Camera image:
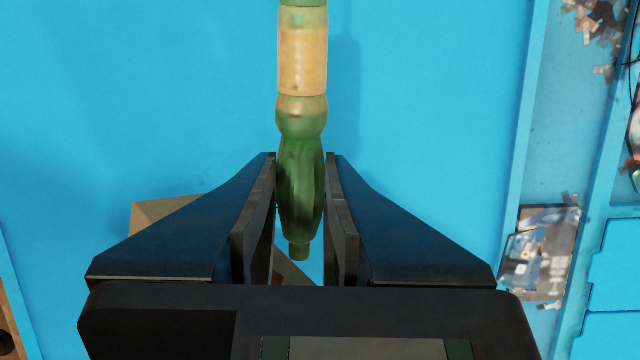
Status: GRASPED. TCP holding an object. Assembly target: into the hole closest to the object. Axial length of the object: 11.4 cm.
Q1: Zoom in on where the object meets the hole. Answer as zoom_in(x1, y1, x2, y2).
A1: zoom_in(170, 10, 520, 360)
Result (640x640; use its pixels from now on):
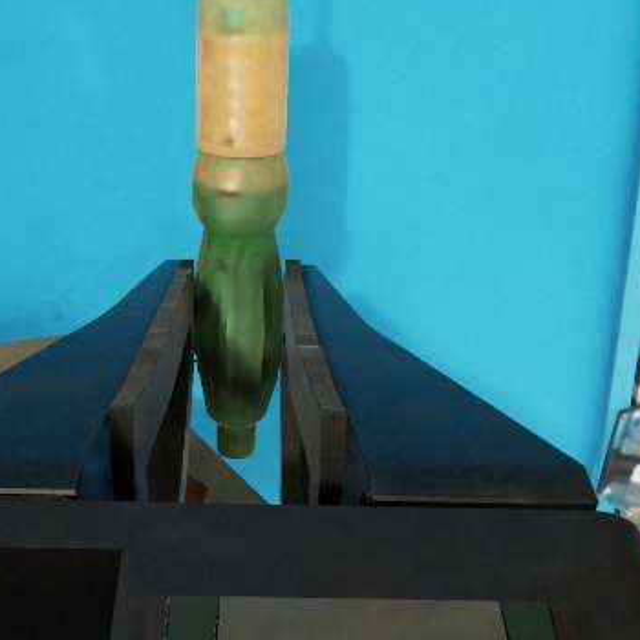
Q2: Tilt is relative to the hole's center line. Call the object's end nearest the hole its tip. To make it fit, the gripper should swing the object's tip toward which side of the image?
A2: Left
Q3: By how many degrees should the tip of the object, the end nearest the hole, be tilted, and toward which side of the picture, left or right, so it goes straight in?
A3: 13° to the left
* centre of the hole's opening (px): (164, 494)
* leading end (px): (235, 449)
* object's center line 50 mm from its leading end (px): (240, 173)
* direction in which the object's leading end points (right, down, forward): [-0.03, 0.92, 0.40]
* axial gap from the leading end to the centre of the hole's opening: 11.9 mm
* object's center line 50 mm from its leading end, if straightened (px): (311, 184)
